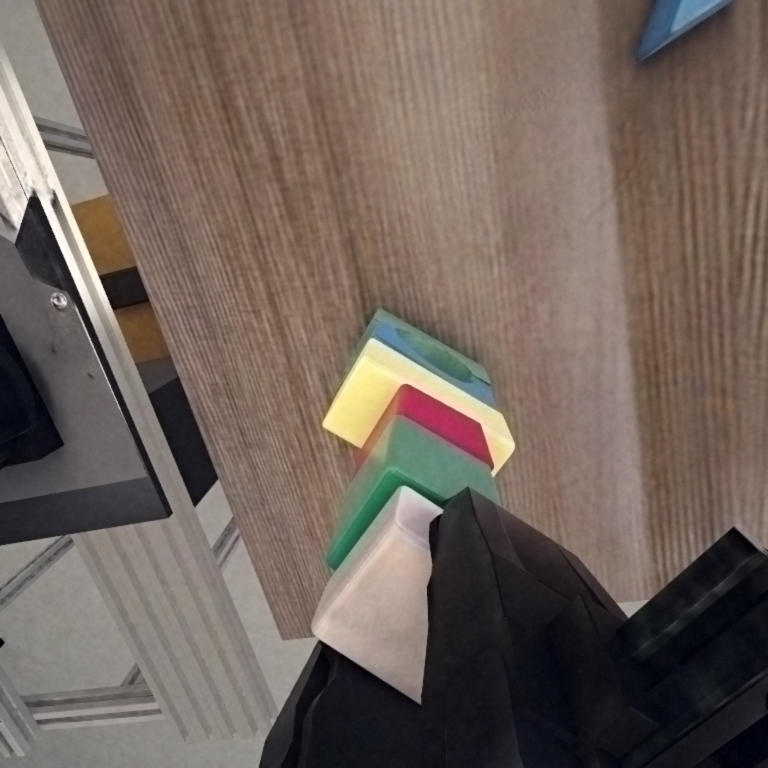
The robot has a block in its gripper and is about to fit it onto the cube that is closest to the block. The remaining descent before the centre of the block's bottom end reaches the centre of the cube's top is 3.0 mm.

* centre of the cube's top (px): (414, 551)
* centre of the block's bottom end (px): (425, 572)
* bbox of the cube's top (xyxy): [320, 464, 515, 628]
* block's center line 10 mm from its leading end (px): (421, 607)
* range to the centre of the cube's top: 10.3 cm
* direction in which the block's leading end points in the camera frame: [0.15, -0.26, 0.95]
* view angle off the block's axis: 37°
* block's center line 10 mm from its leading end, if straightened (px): (425, 610)
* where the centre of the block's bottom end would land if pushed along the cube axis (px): (425, 562)
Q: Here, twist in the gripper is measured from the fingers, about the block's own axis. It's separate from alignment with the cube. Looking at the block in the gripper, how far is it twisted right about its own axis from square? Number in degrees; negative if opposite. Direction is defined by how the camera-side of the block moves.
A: -1
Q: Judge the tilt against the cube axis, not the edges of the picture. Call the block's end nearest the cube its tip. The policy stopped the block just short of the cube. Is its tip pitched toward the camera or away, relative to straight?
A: Its tip is pitched away from the camera.
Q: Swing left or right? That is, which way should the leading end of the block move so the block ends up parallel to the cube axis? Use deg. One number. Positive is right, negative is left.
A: -4
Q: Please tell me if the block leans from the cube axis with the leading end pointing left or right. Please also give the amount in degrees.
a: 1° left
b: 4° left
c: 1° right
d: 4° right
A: d
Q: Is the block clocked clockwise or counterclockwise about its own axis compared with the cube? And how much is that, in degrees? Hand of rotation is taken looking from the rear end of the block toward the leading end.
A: 2° clockwise
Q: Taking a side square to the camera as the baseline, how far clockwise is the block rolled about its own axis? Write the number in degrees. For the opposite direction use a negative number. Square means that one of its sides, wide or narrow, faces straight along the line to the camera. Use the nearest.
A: 29
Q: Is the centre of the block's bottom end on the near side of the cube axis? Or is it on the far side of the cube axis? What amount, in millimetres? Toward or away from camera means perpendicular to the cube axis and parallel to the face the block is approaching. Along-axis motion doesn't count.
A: 2.6 mm to the far side
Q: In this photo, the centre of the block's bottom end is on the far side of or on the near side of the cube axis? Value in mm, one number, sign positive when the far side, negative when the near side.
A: 2.6
